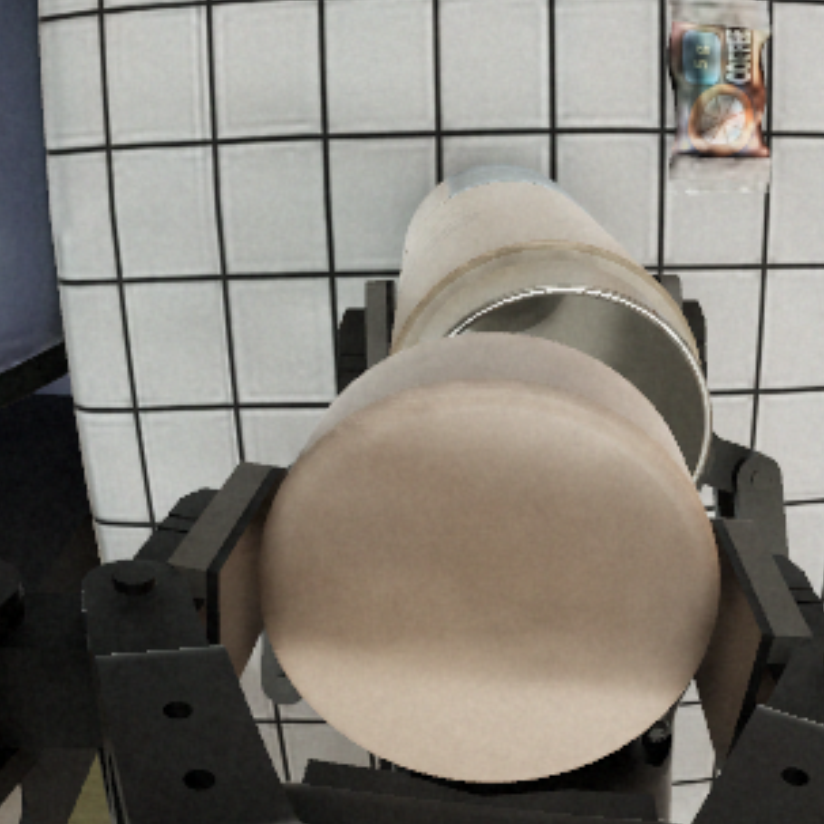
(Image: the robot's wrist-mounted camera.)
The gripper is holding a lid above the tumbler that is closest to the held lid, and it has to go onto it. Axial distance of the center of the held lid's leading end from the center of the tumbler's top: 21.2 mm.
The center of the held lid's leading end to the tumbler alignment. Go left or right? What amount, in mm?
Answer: 14.3 mm right
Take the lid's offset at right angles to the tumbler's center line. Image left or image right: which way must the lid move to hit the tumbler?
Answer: Image right
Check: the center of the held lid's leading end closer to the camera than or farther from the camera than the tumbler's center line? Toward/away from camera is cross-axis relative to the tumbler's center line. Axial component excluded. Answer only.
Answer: farther
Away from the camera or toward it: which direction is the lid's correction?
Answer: Toward the camera.
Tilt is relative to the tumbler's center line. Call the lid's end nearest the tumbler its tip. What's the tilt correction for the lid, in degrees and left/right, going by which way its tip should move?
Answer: 5° left
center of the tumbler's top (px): (559, 439)
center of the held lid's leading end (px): (491, 527)
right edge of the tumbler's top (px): (713, 402)
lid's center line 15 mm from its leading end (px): (489, 571)
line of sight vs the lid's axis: 26 degrees
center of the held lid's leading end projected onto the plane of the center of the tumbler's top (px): (484, 472)
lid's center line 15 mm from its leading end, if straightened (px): (498, 574)
